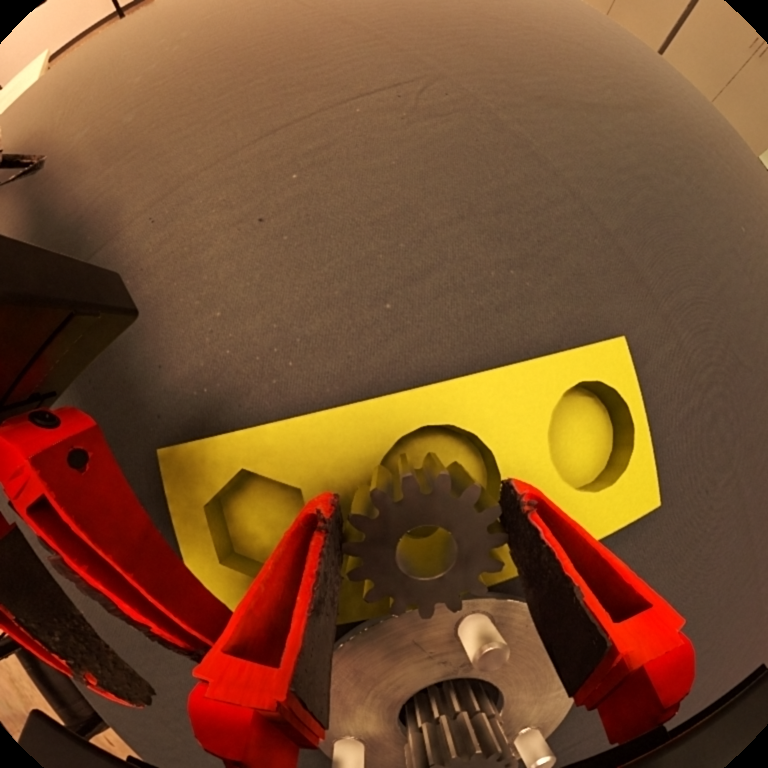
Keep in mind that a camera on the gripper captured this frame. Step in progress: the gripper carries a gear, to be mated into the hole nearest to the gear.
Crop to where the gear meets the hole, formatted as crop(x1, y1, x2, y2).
crop(280, 330, 570, 620)
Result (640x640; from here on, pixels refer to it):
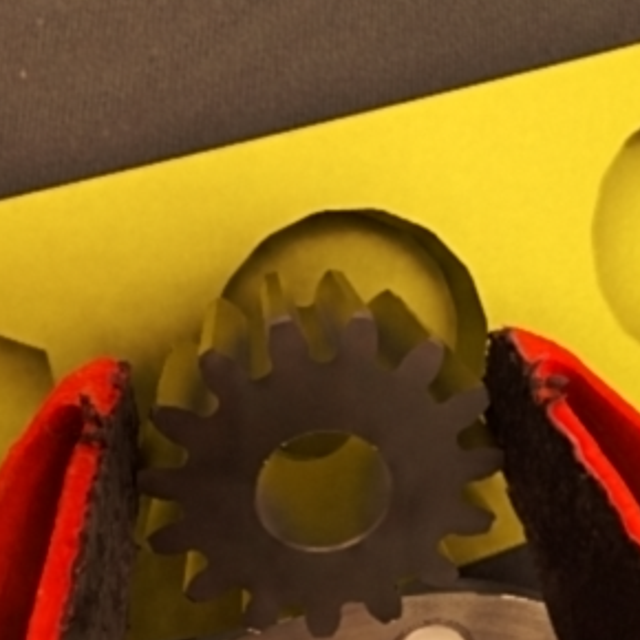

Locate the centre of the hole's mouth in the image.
(353, 350)

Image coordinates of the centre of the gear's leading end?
(305, 412)

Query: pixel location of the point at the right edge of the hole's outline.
(488, 342)

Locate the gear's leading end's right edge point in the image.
(451, 407)

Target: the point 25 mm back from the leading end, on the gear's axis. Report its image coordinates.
(323, 490)

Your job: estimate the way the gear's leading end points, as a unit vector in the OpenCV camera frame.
[0.01, 0.01, 1.00]

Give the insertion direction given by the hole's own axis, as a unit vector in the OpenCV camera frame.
[-0.03, 0.16, 0.99]

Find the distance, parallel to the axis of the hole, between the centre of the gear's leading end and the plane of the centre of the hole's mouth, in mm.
Hard to tell from nearly end-on: about 0 to 10 mm. A side view would help.

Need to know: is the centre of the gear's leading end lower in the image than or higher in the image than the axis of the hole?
lower

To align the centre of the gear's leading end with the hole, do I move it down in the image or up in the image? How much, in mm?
up, 8.1 mm

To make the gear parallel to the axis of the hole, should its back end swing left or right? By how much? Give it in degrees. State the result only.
right, 2°

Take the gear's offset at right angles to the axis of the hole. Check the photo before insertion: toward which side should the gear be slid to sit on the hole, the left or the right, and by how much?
The right, 7.9 mm

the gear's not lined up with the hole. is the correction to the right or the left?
to the right

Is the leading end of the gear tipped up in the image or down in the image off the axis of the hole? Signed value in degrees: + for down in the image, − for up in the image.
-8

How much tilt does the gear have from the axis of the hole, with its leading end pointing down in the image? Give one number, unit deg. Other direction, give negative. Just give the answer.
-8
